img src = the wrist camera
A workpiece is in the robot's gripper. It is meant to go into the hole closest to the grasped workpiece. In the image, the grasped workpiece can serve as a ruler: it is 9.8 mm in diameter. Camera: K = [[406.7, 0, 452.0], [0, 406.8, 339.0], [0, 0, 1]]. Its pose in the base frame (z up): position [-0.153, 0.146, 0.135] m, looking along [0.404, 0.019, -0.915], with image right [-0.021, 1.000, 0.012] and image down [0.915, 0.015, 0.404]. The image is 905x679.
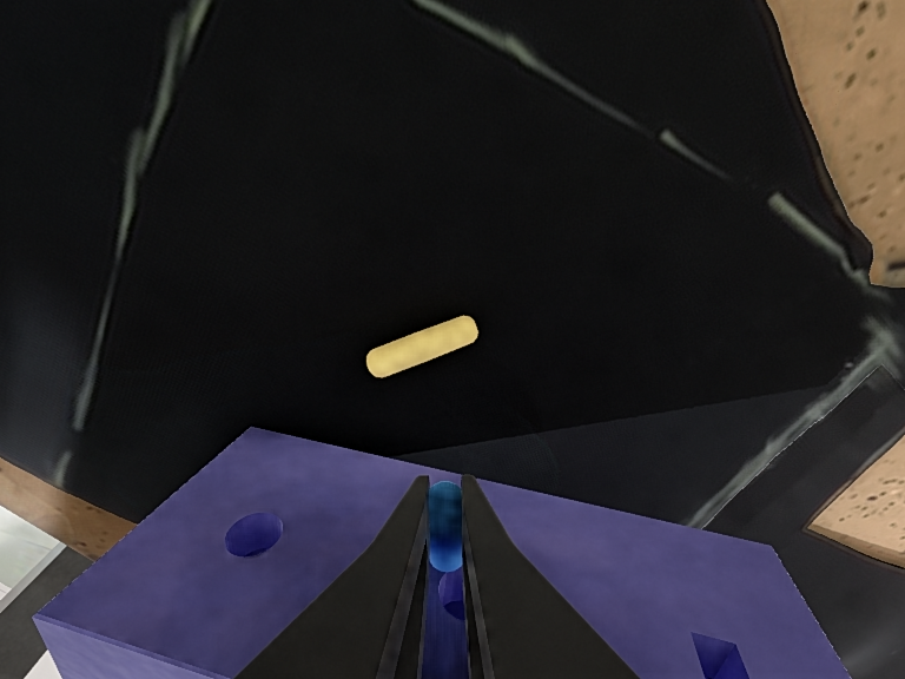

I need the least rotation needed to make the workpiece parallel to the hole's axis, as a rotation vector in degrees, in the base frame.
[0, -1, -7]
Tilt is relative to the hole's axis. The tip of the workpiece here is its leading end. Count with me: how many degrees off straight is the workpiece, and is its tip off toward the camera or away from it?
2 degrees, away from the camera.
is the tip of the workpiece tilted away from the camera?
yes
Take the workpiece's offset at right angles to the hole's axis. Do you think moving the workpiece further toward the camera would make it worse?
No
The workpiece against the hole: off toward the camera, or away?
away
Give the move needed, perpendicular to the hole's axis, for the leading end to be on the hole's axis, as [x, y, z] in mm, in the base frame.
[0.4, 5.4, 6.8]
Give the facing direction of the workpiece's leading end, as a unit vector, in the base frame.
[1.00, 0.05, -0.02]
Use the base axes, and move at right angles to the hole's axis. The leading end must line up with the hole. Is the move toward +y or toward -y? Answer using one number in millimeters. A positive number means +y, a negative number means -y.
5.4
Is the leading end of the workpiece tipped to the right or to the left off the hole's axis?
right
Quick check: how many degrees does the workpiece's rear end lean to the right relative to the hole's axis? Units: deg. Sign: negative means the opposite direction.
-7
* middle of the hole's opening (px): [467, 591]
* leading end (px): [447, 559]
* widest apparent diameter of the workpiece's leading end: 35 px
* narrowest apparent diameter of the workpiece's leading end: 31 px
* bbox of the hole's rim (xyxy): [438, 564, 496, 621]
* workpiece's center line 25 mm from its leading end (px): [444, 490]
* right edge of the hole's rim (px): [496, 597]
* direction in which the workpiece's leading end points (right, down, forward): [0.03, 0.91, 0.42]
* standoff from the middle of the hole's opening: 2.8 mm
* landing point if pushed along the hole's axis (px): [446, 566]
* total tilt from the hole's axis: 7 deg
